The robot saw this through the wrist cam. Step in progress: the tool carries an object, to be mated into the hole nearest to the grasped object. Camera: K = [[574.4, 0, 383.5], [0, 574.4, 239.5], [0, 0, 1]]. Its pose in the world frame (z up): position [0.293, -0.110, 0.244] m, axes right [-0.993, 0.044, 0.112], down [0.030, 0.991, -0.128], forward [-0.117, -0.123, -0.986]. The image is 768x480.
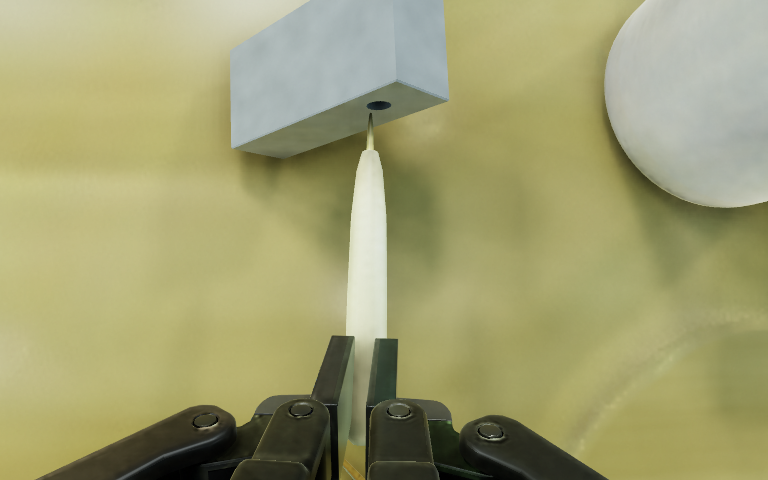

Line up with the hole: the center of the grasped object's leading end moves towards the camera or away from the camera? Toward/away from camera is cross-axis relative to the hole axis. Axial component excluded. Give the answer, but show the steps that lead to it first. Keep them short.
Leading end at (370, 113), hole at (378, 105)
Gap along the axis ≈ 1.3 mm
Pushed straight in, it lands at (370, 109)
Its miss has a component of 3.7 px away from the camera
Scale that way ≈ 1.07 px/mm
Offset = 3.7 / 1.07 = 3.5 mm
=> towards
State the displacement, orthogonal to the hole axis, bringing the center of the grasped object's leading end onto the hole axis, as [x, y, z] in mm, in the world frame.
[-2.4, 0.0, 3.8]
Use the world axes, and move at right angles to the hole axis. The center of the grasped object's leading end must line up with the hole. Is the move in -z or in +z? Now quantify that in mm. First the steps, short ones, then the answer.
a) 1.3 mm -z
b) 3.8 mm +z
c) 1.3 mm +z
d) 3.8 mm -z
Move right ≈ 2.8 mm, along [-0.99, 0.00, 0.11]
Move away from the camera ≈ -3.5 mm, along [-0.11, 0.00, -0.99]
z: 2.8 × 0.11 + -3.5 × -0.99 = 3.8 mm
=> b
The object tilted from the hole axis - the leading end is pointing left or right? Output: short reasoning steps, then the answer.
Leading end at (370, 113)
50 mm back along its center line: (367, 258)
If it were straight, that would be at (377, 262)
The difference has a component of 8.7 px left
At about 3.18 px/mm, that's 8.7 / 3.18 = 2.7 mm
Its back end leans asin(2.7 / 50) = 3° that way, so its leading end points right
=> right
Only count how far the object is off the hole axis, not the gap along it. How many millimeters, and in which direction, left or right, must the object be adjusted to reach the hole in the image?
2.8 mm, right
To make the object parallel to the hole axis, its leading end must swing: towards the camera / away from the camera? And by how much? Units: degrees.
towards, 10 deg
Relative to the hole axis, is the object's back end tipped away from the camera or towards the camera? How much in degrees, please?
towards, 10 deg
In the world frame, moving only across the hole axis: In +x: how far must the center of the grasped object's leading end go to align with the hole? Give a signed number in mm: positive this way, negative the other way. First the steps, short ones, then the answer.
Move right ≈ 2.8 mm, along [-0.99, 0.00, 0.11]
Move away from the camera ≈ -3.5 mm, along [-0.11, 0.00, -0.99]
x: 2.8 × -0.99 + -3.5 × -0.11 = -2.4 mm
=> -2.4
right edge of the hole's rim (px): (391, 105)
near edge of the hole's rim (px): (378, 101)
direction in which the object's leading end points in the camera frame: [0.01, -0.96, 0.30]
